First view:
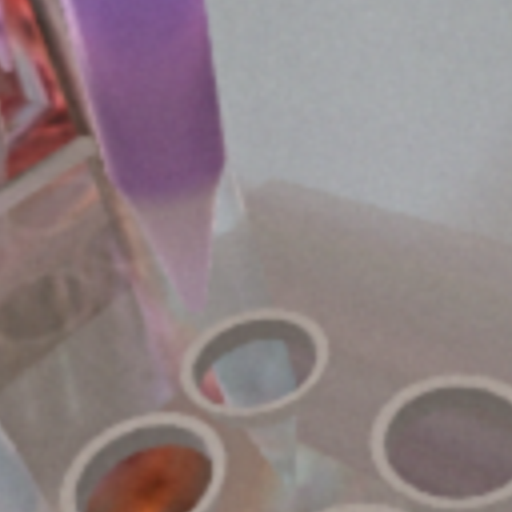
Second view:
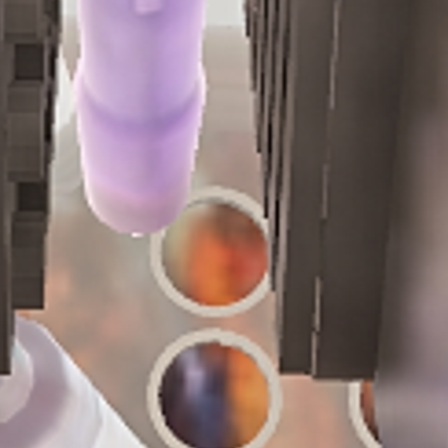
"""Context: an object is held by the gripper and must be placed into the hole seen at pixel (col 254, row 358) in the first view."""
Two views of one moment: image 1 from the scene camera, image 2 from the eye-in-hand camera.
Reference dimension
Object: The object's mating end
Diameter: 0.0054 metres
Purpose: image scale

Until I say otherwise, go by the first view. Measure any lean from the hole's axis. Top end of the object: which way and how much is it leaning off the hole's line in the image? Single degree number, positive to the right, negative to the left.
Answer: 5°
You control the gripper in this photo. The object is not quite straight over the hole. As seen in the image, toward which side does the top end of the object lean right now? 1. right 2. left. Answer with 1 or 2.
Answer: 1
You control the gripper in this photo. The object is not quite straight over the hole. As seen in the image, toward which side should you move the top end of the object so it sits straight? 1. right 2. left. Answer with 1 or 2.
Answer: 2
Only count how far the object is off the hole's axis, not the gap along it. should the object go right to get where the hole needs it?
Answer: yes
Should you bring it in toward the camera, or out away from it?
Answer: In toward the camera
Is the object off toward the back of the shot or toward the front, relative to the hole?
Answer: Toward the back
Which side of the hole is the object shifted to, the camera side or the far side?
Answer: The far side, 8 mm.
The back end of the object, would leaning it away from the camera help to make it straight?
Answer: No
